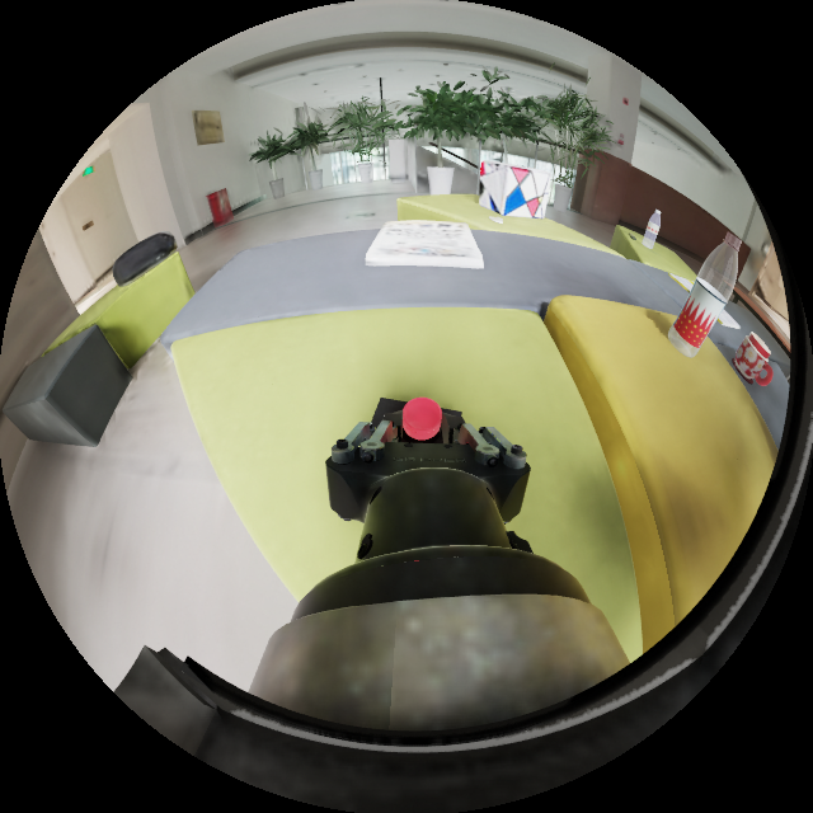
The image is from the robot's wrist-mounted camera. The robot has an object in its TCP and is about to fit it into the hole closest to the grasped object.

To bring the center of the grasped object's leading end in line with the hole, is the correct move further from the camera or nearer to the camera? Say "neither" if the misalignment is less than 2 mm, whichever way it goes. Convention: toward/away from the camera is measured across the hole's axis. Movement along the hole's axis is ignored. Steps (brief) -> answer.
Bottom at (421, 424), hole at (420, 428)
Gap along the axis ≈ 1.4 mm
Pushed straight in, it lands at (421, 425)
Its miss has a component of 3.0 px further from the camera
Scale that way ≈ 0.97 px/mm
Offset = 3.0 / 0.97 = 3.1 mm
Answer: Nearer
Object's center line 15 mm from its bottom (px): (422, 415)
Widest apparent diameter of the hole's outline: 42 px
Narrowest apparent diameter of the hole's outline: 34 px
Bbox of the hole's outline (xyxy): [399, 411, 441, 446]
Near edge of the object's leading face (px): (421, 440)
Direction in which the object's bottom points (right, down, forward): [0.02, 0.55, 0.84]
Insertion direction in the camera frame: [0.02, 0.62, 0.78]
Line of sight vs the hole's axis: 34°
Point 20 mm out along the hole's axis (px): (421, 414)
